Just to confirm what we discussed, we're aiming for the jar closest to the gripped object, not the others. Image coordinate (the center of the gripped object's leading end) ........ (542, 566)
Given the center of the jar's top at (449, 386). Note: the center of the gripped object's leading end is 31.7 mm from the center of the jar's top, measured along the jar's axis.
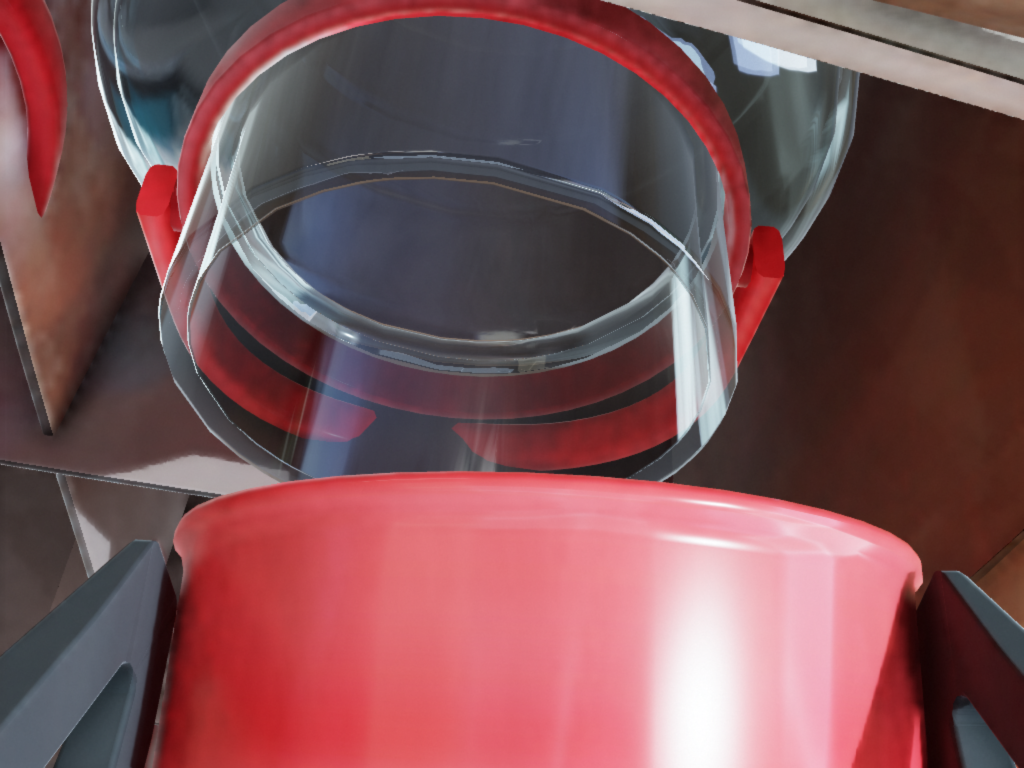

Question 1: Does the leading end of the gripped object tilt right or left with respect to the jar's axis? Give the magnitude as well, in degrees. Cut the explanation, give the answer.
0°

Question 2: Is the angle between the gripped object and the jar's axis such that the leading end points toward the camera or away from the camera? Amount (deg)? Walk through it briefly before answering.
If it were straight, the gripped object would be seen about 62° from end-on
It's seen about 80° from end-on
Its rear end leans 80 - 62 = 18° away from the camera, so its leading end points toward the camera
Answer: toward, 18°

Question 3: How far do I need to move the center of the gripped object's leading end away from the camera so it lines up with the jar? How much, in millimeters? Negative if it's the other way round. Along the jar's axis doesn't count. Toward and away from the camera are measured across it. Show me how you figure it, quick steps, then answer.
Leading end at (542, 566), jar at (449, 386)
Gap along the axis ≈ 31.7 mm
Pushed straight on, it lands at (547, 404)
Its miss has a component of 11.4 px away from the camera
Scale that way ≈ 3.5 px/mm
Offset = 11.4 / 3.5 = 3.3 mm
Answer: -3.3

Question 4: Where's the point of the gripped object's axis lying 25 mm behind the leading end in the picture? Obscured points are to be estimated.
(535, 736)

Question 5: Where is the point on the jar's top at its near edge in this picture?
(450, 159)

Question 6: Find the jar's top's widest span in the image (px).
578 px

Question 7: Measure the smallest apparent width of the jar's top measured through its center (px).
364 px

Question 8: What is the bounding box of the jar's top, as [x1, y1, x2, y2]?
[158, 158, 736, 530]

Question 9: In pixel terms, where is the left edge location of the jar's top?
(163, 366)

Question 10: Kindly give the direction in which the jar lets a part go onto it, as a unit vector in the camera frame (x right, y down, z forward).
[0.05, -0.78, 0.62]

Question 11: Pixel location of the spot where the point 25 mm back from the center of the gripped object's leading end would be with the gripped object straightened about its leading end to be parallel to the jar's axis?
(537, 725)
